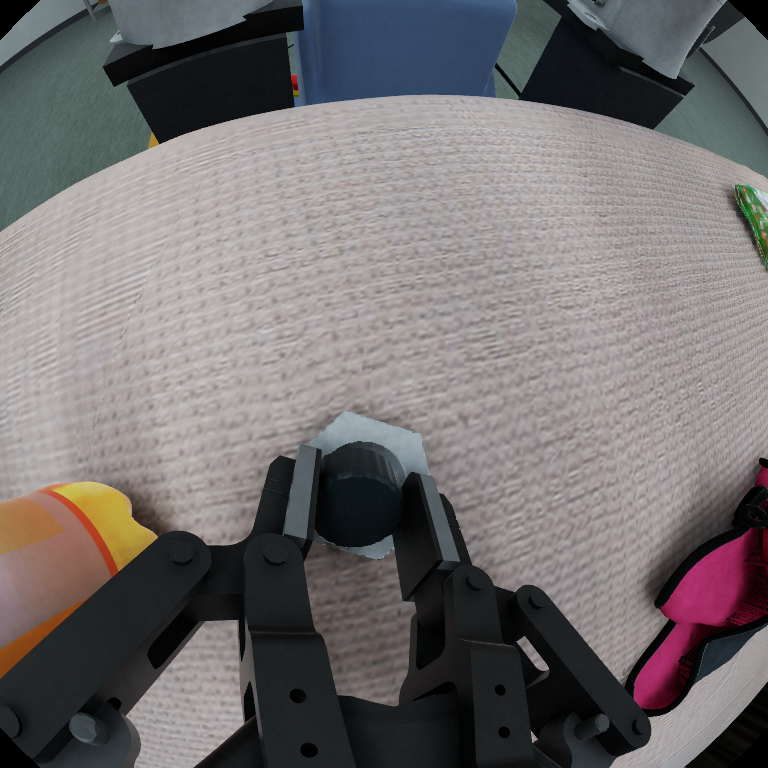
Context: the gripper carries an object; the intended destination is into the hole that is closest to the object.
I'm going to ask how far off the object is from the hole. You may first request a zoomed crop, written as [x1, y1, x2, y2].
[230, 350, 450, 570]
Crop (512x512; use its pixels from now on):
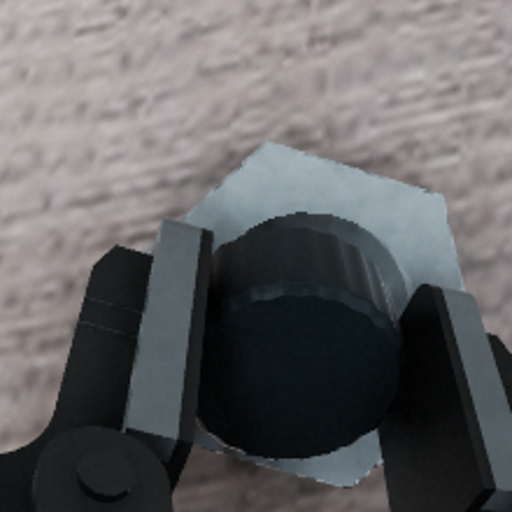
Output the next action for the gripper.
Swing the object's rear end 3° to the left and 25° toward the top of the picture, pivoting on its leading end. Move the object 3.7 mm to the right and 1.6 mm toward the bottom of the picture. Then push it straight in.
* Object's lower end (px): (285, 320)
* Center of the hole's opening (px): (308, 321)
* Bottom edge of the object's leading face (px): (283, 402)
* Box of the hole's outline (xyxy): [198, 212, 418, 426]
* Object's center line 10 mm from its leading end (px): (290, 360)
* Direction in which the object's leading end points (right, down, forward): [-0.14, -0.30, 0.94]
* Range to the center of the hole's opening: 13.1 cm
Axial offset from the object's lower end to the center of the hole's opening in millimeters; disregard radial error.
Hard to tell from nearly end-on: roughly 0 to 14 mm. A look from the side would settle it.
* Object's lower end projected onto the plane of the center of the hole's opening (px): (285, 312)
